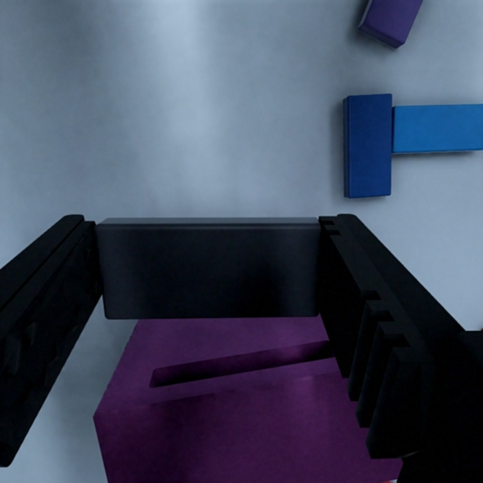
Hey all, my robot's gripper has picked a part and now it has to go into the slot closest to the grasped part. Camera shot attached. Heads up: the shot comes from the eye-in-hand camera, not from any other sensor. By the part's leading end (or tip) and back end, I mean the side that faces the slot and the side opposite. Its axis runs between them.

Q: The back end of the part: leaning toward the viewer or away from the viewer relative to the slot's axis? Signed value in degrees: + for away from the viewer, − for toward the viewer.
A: -6
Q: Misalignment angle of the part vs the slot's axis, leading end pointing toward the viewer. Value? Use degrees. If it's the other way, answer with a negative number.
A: -6
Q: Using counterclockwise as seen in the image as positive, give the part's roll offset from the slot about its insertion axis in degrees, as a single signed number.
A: -4
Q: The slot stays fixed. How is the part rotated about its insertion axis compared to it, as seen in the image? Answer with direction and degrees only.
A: clockwise 4 degrees
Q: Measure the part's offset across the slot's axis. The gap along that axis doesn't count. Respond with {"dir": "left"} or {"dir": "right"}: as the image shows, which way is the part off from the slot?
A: {"dir": "left"}
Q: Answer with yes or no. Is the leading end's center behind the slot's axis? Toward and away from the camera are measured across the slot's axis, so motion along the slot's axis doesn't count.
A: No
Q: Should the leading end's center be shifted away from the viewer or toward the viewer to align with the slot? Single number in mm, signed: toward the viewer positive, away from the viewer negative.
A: -7.5
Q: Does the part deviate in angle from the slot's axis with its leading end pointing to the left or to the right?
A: Left
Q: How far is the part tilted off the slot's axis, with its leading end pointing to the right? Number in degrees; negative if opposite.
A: -7
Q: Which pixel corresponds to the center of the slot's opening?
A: (244, 362)
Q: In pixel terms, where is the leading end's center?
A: (213, 311)
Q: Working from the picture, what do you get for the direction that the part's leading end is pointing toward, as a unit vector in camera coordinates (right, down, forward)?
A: [-0.01, 0.96, 0.29]
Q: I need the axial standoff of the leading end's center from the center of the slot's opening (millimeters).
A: 16.8
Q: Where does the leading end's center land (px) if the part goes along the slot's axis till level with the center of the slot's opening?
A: (224, 384)
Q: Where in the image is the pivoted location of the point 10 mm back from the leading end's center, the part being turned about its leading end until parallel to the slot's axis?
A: (207, 265)
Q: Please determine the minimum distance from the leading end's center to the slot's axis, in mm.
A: 9.2
